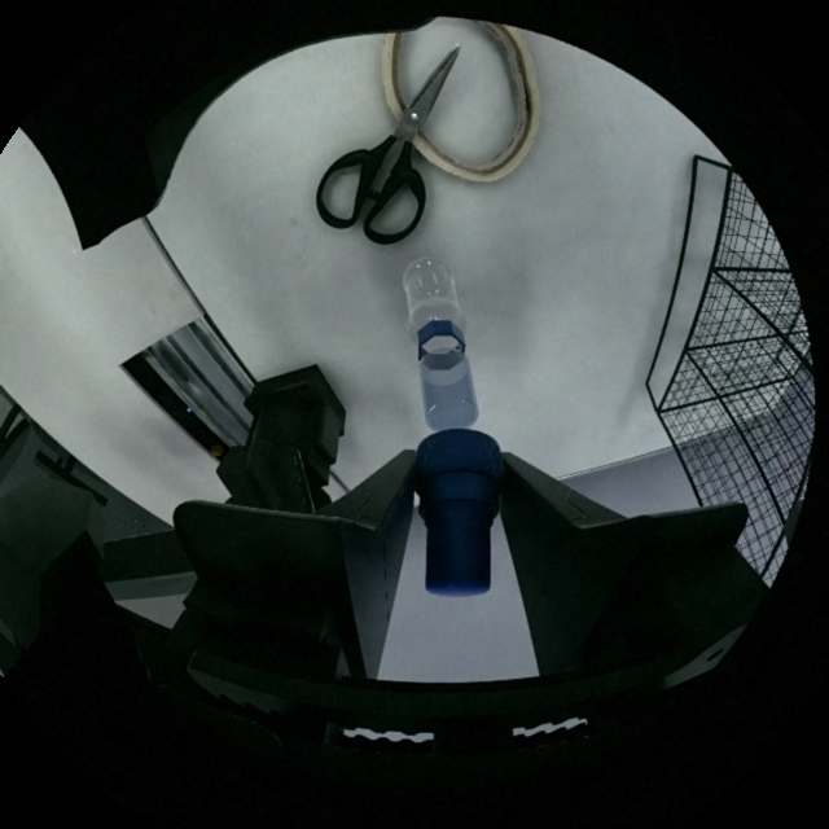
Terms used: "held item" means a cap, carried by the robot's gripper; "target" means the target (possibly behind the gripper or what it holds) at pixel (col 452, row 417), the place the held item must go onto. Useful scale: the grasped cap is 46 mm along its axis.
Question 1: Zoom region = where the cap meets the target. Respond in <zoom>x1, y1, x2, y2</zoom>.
<zoom>320, 310, 620, 610</zoom>
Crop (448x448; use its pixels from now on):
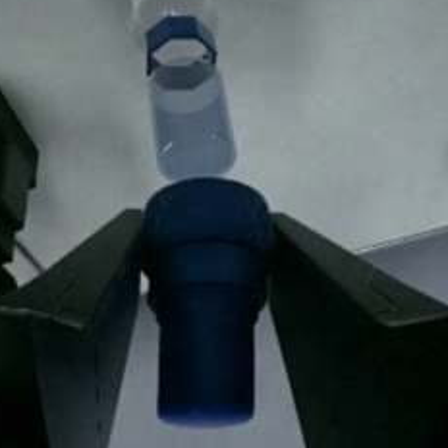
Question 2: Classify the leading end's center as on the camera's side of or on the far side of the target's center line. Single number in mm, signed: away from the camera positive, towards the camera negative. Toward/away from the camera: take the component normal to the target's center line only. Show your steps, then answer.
Leading end at (206, 215), target at (197, 161)
Gap along the axis ≈ 19.3 mm
Pushed straight on, it lands at (196, 149)
Its miss has a component of 11.6 px towards the camera
Scale that way ≈ 2.61 px/mm
Offset = 11.6 / 2.61 = 4.4 mm
Answer: -4.4
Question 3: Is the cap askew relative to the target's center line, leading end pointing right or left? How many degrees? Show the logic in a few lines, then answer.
Leading end at (206, 215)
30 mm back along its center line: (206, 344)
If it were straight, that would be at (224, 343)
The difference has a component of 17.5 px left
At about 5.26 px/mm, that's 17.5 / 5.26 = 3.3 mm
Its back end leans asin(3.3 / 30) = 6° that way, so its leading end points right
Answer: 6° right
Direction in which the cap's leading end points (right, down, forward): [0.07, -0.76, 0.65]
